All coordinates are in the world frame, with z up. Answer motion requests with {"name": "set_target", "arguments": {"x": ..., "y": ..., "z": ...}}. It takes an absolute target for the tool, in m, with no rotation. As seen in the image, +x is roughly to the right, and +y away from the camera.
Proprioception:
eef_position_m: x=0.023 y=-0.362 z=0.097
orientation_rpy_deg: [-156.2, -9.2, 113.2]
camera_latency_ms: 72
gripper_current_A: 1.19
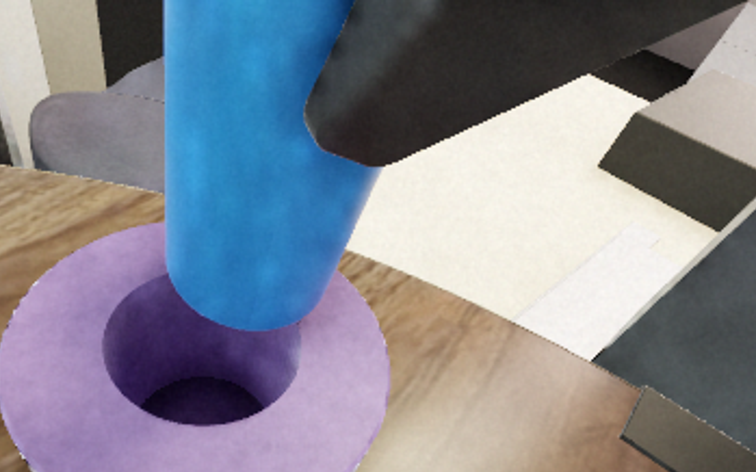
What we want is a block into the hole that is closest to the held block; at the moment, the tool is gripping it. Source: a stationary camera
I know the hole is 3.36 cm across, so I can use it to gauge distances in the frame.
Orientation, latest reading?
[-156.2, -9.2, 113.2]
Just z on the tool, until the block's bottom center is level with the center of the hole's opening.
{"name": "set_target", "arguments": {"x": 0.023, "y": -0.362, "z": 0.093}}
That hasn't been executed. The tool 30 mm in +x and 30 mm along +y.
{"name": "set_target", "arguments": {"x": 0.053, "y": -0.332, "z": 0.097}}
